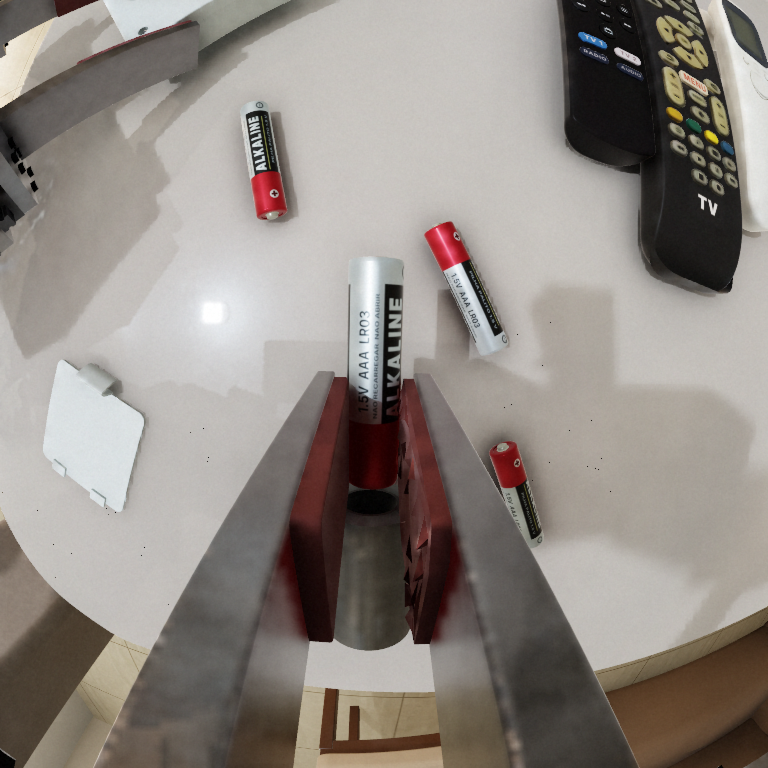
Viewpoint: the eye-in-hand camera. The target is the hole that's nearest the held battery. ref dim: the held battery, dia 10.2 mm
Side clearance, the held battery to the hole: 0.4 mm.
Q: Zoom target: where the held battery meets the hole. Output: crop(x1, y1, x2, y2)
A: crop(180, 370, 490, 680)
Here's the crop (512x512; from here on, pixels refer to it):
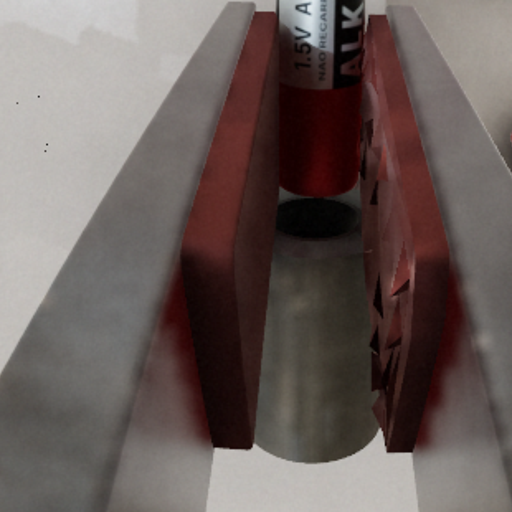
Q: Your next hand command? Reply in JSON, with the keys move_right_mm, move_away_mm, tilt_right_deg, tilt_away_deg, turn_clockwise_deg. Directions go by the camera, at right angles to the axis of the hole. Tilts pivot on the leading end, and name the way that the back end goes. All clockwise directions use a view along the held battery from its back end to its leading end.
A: {"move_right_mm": -0.3, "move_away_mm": -2.2, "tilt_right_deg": 0, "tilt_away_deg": 2, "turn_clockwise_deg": 0}
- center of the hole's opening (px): (314, 217)
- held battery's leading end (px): (317, 188)
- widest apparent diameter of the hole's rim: 90 px
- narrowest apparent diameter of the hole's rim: 40 px
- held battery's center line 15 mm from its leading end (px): (319, 72)
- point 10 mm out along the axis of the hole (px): (315, 141)
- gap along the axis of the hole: 0.0029 m
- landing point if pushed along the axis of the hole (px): (316, 209)
